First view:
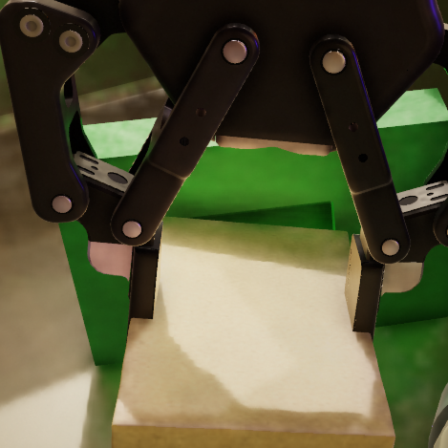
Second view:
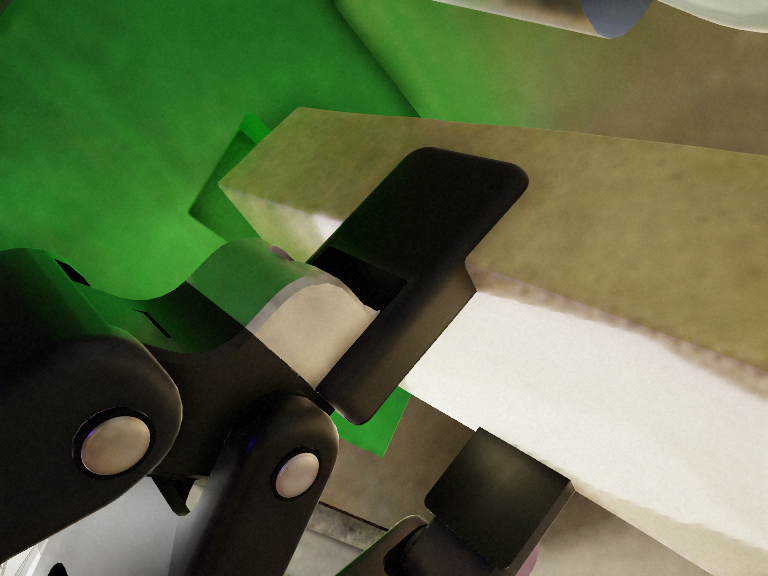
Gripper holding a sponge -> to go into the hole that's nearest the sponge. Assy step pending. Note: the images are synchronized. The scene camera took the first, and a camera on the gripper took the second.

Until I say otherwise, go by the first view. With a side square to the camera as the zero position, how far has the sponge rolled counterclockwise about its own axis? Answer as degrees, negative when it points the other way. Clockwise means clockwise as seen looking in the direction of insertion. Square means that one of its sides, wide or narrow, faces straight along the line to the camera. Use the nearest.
-6
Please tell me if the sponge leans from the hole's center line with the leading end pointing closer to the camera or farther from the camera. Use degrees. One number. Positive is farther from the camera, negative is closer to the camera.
8
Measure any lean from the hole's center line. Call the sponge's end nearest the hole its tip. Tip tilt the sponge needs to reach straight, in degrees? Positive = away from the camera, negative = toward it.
-8°
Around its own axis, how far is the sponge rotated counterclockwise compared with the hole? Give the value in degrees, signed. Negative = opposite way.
-12
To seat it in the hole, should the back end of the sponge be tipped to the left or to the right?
right
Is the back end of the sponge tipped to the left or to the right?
left
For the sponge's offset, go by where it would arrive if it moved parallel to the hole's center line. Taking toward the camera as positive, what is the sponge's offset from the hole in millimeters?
3.2 mm
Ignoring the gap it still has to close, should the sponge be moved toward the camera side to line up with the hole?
No
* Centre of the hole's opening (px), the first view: [238, 242]
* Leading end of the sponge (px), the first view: [248, 252]
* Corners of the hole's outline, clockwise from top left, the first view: [132, 224], [333, 200], [337, 260], [144, 284]
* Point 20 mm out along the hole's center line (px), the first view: [240, 277]
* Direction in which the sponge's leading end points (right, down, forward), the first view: [-0.12, -0.41, 0.91]
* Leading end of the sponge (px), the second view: [335, 254]
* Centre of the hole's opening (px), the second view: [322, 246]
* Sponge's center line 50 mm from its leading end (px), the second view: [504, 324]
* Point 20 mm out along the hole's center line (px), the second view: [377, 254]
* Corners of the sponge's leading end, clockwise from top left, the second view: [212, 182], [295, 104], [419, 303], [365, 367]
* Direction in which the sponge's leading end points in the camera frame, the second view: [-0.66, -0.29, 0.69]
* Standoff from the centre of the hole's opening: 10.3 mm
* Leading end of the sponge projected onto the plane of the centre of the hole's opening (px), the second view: [308, 249]
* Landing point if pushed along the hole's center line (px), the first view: [246, 235]
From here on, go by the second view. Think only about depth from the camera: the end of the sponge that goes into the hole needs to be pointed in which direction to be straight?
Toward the camera
